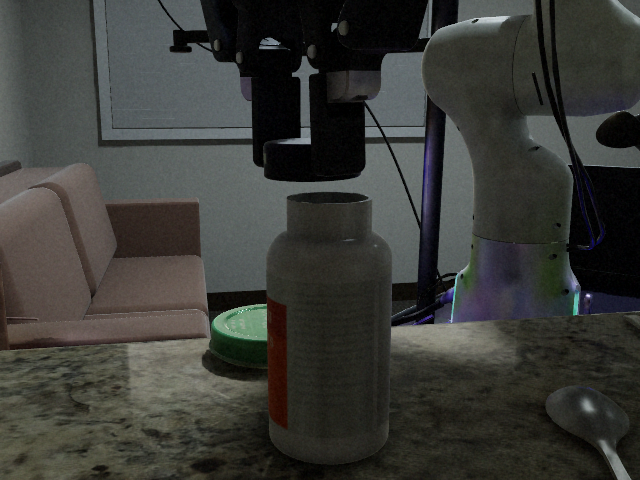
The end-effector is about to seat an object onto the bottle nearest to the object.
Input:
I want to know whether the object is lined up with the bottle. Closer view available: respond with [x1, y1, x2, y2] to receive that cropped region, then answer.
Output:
[230, 30, 430, 230]
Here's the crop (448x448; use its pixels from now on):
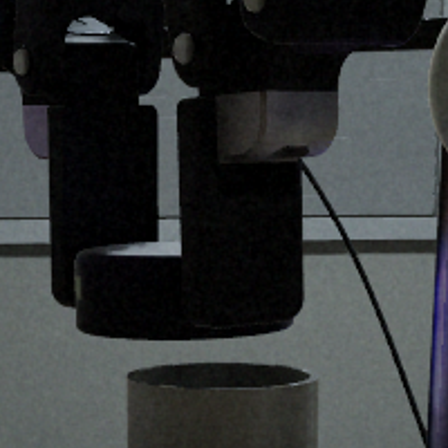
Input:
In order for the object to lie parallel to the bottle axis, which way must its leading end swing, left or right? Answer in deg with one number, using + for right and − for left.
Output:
-1
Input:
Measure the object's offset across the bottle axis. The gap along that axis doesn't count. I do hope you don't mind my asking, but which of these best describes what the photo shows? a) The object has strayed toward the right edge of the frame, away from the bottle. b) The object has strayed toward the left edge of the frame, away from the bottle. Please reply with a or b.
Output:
b
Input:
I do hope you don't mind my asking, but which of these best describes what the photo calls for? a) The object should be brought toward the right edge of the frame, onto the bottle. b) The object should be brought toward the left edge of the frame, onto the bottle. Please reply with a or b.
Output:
a
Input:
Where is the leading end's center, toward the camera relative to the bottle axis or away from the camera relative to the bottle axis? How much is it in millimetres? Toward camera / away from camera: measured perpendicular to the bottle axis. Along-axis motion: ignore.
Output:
Can't tell exactly from this view: somewhere between 6.0 mm away and 18.0 mm away. A closer look or another angle would help.
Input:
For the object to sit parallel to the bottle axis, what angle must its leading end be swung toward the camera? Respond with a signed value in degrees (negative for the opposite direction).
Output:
1
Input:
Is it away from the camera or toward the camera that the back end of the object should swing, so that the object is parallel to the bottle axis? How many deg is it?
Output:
Away, 1°
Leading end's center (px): (184, 326)
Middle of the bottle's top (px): (222, 375)
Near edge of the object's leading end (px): (183, 340)
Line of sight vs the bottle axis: 82°
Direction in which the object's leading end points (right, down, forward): [0.02, 0.98, 0.21]
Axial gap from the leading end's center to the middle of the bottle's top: 7.0 mm
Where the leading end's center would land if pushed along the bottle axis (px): (185, 364)
